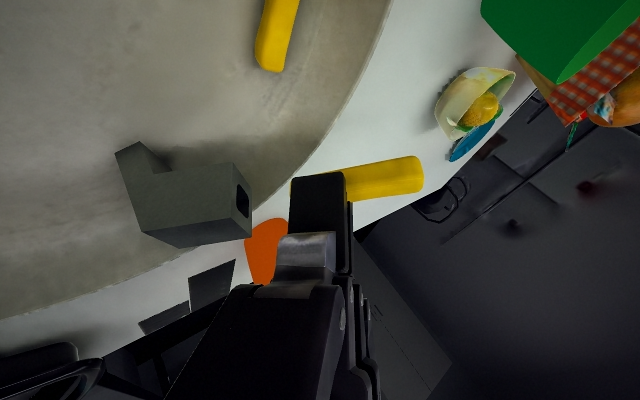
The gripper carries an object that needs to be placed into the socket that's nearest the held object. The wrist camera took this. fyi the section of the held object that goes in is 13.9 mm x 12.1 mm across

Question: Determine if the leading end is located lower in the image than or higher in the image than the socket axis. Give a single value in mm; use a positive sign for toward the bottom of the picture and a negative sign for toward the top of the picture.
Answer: 0.6
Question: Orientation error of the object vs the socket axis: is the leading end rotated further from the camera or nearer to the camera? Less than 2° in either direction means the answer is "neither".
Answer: further
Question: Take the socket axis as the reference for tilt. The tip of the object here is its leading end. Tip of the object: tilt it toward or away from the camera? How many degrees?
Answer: Toward, 12°
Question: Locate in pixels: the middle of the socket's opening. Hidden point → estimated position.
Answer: [243, 201]
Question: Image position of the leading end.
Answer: [292, 195]
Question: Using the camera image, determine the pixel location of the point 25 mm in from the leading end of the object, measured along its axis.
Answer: [348, 185]
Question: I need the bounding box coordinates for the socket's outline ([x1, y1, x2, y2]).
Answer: [236, 184, 248, 218]
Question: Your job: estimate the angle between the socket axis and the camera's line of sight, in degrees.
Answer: 71
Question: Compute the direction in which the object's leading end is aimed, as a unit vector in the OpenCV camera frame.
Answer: [-0.96, 0.15, 0.24]
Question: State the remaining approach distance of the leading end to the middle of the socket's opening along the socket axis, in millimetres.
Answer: 21.9 mm
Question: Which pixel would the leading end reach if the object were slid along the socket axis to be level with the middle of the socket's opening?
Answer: [243, 203]
